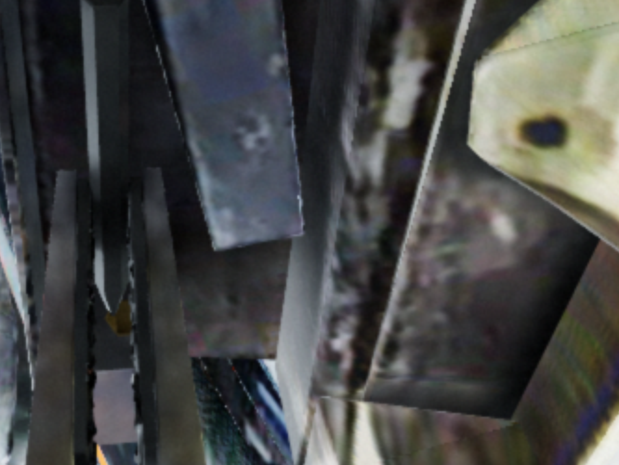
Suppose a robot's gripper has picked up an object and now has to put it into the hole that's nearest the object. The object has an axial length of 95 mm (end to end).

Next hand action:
Swing the object's rear end 5 deg away from the camera, pivoting on its leading end. Shift the object 3.6 mm right and 3.7 mm away from the camera. Then push it straight in.
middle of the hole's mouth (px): [127, 316]
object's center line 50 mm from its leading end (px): [109, 178]
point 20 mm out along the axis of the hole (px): [127, 263]
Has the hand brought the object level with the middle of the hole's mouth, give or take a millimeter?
no
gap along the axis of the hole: 6.1 mm
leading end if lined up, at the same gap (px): [127, 301]
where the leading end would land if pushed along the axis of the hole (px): [113, 330]
